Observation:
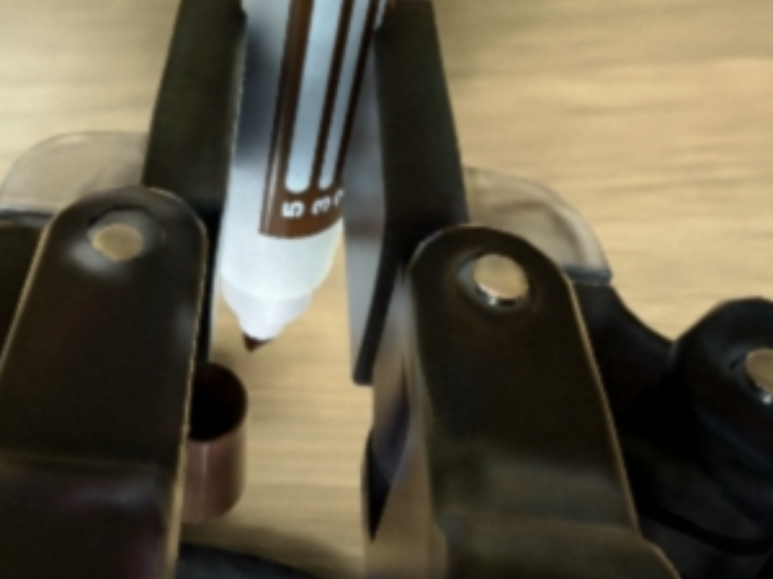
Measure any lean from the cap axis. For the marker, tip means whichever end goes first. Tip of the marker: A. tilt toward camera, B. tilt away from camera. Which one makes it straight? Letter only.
B
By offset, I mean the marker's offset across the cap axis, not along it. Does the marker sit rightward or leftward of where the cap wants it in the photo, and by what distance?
Rightward, 7.7 mm
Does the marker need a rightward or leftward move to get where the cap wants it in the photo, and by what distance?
Leftward, 7.7 mm
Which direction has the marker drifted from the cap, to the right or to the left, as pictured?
It has drifted to the right.
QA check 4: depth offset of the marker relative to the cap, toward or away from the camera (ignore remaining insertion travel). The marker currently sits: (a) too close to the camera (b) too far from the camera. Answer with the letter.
a
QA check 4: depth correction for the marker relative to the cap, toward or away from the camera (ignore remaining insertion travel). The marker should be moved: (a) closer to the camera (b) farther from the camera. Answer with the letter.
b
